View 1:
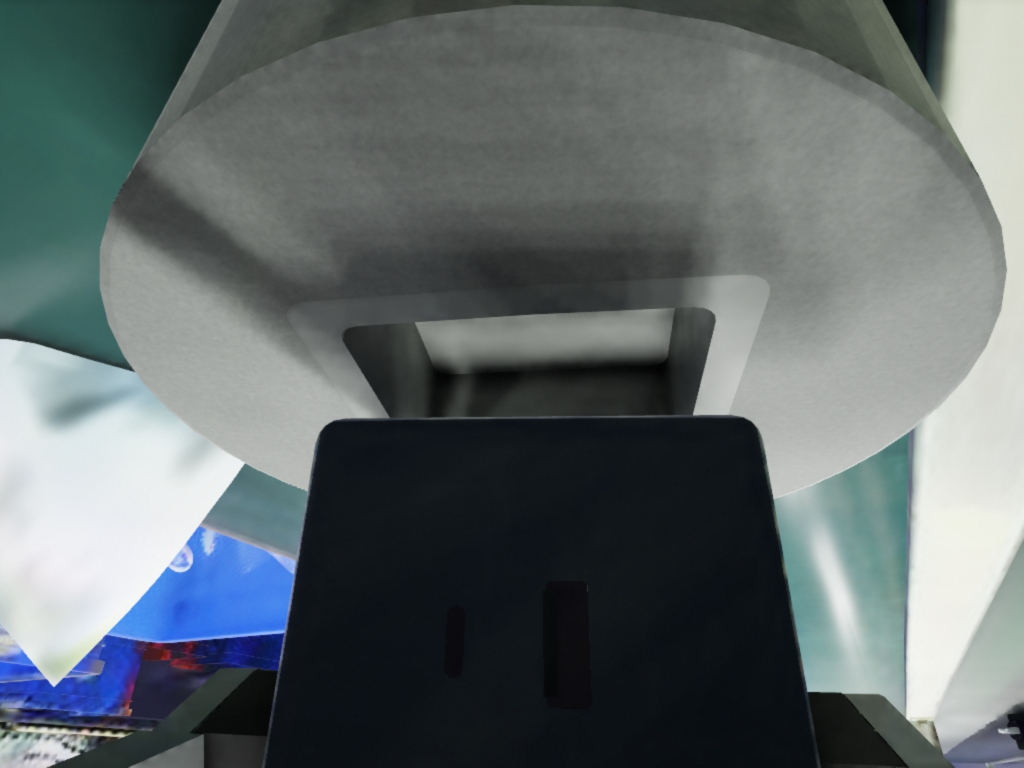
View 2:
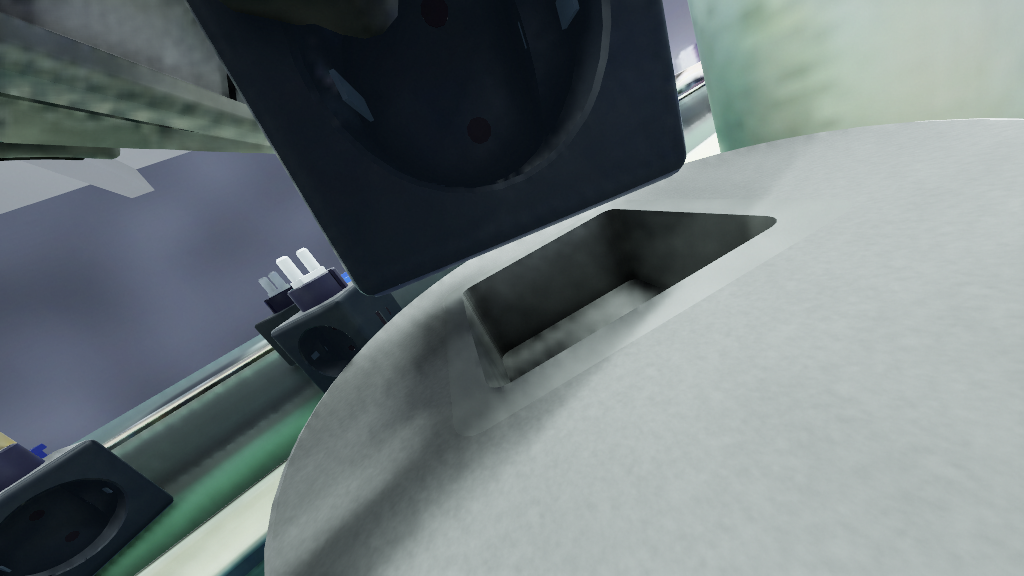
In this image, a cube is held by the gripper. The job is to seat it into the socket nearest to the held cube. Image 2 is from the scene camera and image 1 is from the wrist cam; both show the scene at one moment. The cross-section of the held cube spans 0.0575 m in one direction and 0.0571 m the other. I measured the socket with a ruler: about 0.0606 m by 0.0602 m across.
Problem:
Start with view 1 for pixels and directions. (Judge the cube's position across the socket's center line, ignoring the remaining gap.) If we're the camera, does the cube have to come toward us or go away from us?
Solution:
away from us
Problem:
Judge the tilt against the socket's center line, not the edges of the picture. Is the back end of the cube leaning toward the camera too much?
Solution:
No
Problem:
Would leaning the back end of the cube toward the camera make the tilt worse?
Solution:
No
